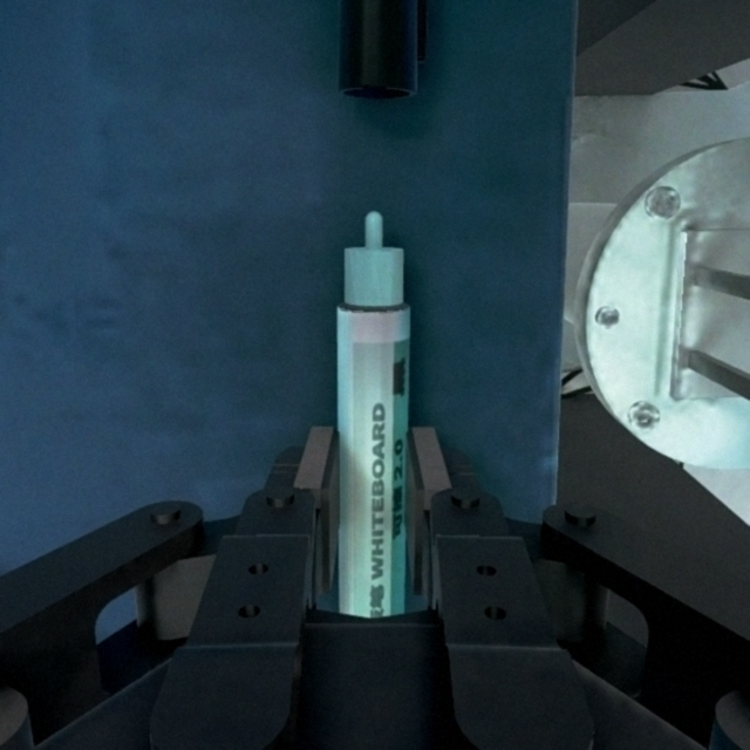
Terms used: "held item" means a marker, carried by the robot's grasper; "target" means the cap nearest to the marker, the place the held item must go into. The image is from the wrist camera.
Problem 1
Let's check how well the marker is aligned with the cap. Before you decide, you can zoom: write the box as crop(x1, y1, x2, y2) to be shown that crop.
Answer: crop(80, 30, 540, 490)
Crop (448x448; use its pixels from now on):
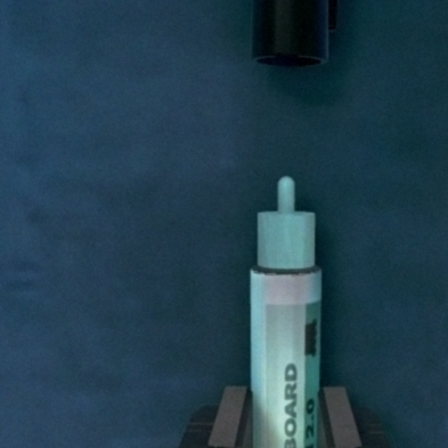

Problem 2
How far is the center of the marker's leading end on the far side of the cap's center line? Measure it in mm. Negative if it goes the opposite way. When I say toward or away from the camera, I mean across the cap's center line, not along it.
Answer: -1.5

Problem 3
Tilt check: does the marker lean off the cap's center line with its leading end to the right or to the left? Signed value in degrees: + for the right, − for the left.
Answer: -0.3

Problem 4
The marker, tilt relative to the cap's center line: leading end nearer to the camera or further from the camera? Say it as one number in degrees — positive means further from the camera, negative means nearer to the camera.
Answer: 0.0

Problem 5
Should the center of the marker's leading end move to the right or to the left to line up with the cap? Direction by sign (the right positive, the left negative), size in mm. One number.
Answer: 0.4
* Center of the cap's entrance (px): (289, 61)
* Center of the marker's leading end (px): (286, 176)
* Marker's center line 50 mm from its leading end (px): (285, 395)
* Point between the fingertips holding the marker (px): (285, 436)
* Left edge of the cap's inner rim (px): (255, 60)
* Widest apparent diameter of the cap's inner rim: 66 px
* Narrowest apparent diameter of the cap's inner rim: 10 px
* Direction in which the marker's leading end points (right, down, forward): [0.00, -0.97, -0.25]
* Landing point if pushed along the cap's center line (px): (287, 60)
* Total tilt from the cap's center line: 0.3 degrees
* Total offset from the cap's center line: 1.5 mm
